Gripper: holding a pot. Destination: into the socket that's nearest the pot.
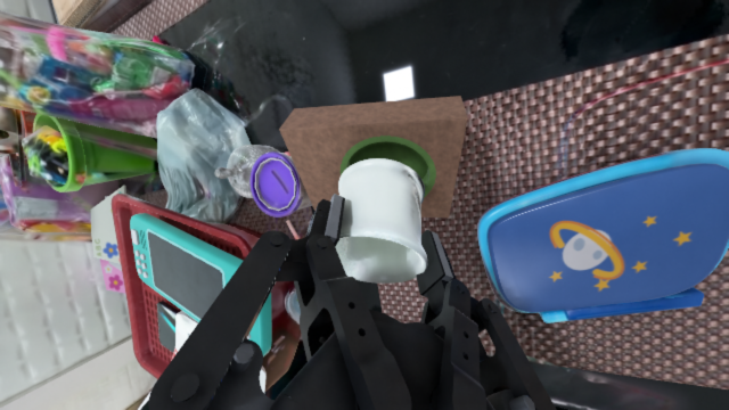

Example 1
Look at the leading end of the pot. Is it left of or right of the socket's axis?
Left
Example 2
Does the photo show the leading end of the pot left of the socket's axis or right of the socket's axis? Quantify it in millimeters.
Left, 3.3 mm
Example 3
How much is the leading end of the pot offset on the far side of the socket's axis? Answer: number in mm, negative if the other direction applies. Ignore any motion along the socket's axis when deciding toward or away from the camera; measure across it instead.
-0.5
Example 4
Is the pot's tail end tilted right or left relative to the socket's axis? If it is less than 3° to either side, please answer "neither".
neither
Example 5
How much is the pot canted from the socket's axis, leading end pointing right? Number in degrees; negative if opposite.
0
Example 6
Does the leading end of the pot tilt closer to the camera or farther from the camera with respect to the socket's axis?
Closer
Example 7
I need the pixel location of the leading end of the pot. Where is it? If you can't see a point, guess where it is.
[380, 189]
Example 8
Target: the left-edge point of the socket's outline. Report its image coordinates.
[345, 172]
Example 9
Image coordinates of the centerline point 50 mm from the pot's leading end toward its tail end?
[373, 247]
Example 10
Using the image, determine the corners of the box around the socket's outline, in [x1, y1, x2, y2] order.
[345, 141, 429, 205]
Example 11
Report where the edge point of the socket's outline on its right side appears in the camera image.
[428, 182]
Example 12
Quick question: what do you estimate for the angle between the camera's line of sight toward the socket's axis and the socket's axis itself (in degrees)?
41°
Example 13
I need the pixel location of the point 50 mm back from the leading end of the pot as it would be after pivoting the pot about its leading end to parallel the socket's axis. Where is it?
[373, 244]
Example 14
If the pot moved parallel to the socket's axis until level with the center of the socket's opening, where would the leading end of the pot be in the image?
[382, 176]
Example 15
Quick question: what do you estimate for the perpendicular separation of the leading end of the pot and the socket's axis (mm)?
3.3 mm
